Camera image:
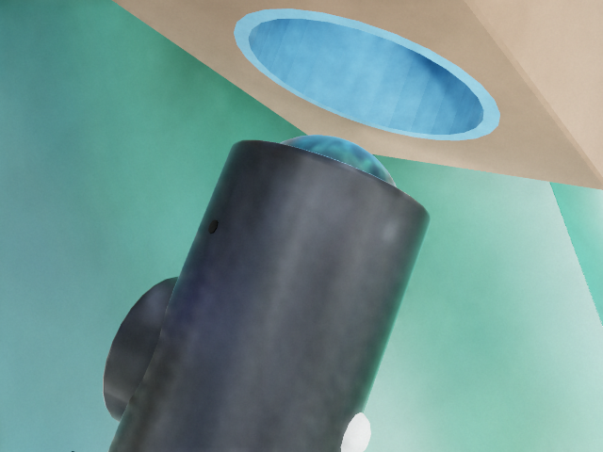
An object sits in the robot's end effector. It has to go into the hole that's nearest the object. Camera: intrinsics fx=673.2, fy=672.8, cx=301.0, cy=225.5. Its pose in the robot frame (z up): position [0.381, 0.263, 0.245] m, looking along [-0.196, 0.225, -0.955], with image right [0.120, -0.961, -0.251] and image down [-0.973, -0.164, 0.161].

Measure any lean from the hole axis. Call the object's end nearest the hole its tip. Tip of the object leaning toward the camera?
No
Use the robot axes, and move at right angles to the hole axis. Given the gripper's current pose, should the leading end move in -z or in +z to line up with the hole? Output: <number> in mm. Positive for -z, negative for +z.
-10.4
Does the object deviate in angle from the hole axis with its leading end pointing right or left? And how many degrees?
Right, 1°
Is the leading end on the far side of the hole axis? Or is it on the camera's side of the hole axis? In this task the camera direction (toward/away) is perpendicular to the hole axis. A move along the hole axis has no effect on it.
Far side
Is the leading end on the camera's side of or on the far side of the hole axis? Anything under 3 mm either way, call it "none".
Far side
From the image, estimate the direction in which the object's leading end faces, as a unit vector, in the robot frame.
[0.92, -0.16, -0.37]
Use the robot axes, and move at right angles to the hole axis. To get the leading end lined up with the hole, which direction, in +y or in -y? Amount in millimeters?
-y, 1.5 mm
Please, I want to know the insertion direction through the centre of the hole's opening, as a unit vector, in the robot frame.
[0.93, -0.16, -0.34]
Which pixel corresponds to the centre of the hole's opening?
(363, 83)
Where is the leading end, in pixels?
(346, 143)
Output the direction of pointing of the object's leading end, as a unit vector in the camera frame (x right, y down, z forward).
[0.35, -0.93, 0.13]
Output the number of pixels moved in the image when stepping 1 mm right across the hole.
4.5
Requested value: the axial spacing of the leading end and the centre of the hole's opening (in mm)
11.4 mm
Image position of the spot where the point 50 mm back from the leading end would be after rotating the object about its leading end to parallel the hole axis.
(271, 346)
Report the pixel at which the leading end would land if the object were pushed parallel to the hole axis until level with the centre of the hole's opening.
(362, 99)
